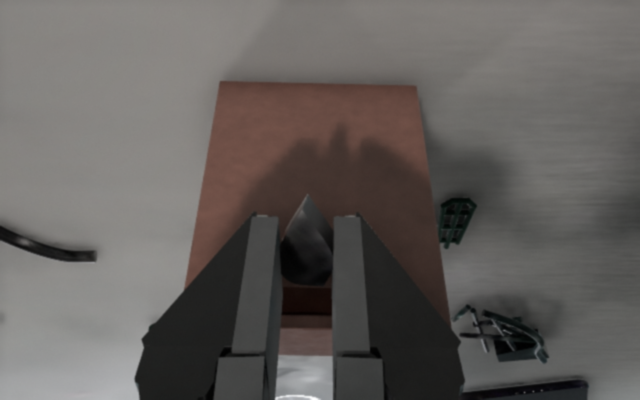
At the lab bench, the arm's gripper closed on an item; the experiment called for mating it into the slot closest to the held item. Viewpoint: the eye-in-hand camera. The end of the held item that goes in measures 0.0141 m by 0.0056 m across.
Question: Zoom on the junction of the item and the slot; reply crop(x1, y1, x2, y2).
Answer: crop(210, 170, 380, 340)
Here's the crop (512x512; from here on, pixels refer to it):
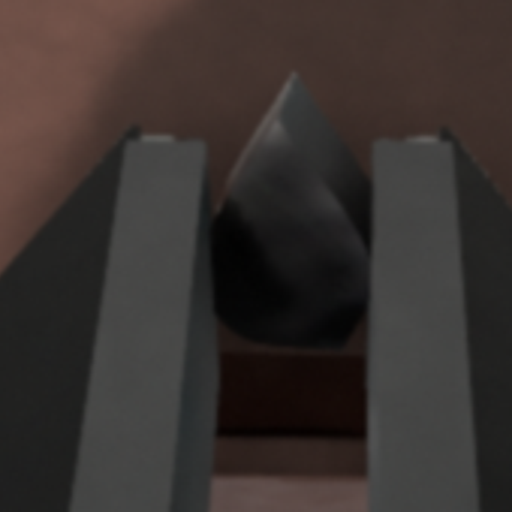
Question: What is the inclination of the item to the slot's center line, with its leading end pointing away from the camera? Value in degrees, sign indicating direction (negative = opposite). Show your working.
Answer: If it were straight, the item would be seen about 29° from end-on
It's seen about 42° from end-on
Its tail end leans 42 - 29 = 13° away from the camera, so its leading end points towards the camera
Answer: -13
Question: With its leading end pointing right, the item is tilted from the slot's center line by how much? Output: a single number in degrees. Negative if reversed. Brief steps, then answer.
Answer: Leading end at [291, 324]
20 mm back along its center line: [294, 147]
If it were straight, that would be at [292, 191]
The difference has a component of 1.7 px right
At about 13.33 px/mm, that's 1.7 / 13.33 = 0.1 mm
Its tail end leans asin(0.1 / 20) = 0° that way
Answer: 0
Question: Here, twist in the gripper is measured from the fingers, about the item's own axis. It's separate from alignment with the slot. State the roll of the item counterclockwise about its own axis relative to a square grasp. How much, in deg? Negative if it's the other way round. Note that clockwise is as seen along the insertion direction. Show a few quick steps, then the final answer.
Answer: Across its leading end, its midline runs from [232, 314] to [349, 334]
Square in the fingers, that would run from [231, 323] to [351, 326]
So it's rolled about 11° clockwise
Answer: -11
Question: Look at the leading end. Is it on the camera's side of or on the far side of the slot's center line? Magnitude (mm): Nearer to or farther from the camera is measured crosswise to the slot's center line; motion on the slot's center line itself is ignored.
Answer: Far side, 0.4 mm
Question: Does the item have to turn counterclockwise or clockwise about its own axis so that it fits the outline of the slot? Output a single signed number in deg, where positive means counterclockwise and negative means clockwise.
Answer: 12
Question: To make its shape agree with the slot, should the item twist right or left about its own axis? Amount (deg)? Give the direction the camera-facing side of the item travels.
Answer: Right, 12 degrees
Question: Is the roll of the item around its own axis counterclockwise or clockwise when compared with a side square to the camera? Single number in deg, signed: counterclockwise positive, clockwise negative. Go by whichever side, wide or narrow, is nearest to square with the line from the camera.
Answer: -12
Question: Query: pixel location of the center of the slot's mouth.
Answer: [285, 395]
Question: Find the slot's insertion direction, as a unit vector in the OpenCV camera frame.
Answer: [-0.02, 0.60, 0.80]
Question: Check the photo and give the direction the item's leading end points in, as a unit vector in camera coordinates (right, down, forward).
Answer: [-0.03, 0.76, 0.65]
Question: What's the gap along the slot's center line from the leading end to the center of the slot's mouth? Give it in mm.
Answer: 12.0 mm
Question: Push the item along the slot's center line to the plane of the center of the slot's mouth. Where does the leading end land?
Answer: [290, 390]
